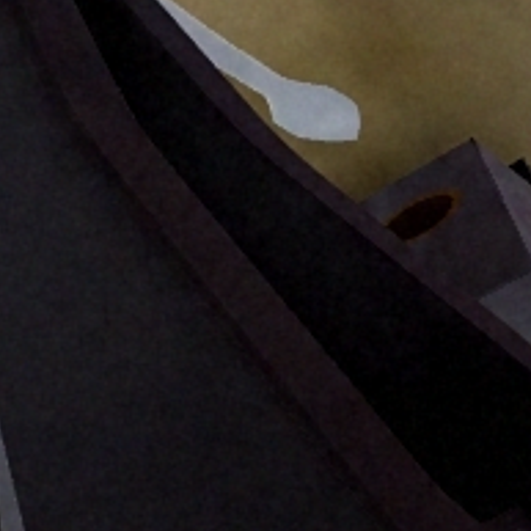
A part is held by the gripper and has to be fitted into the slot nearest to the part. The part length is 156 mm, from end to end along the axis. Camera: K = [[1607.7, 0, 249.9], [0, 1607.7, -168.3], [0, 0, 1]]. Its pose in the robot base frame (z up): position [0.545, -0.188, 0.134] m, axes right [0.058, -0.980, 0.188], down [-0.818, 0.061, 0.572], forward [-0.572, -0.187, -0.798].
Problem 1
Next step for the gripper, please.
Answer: Shift the part 4.0 mm right and 7.8 mm down in the image. Then slide it straight in.
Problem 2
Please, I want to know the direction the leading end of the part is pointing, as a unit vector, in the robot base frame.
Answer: [-0.76, -0.56, -0.32]
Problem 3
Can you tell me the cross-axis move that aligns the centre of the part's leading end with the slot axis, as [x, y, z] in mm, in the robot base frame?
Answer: [-1.7, -2.2, 8.3]
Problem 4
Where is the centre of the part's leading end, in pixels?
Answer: (355, 138)
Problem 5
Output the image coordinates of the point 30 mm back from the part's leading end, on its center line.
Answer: (232, 59)
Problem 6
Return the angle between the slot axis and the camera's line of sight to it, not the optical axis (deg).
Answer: 25°
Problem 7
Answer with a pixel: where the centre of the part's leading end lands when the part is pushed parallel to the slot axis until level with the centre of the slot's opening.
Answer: (381, 156)
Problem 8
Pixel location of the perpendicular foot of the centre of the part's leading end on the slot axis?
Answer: (391, 202)
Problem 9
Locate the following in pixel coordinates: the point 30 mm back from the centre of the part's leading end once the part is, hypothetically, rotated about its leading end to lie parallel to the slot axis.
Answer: (233, 54)
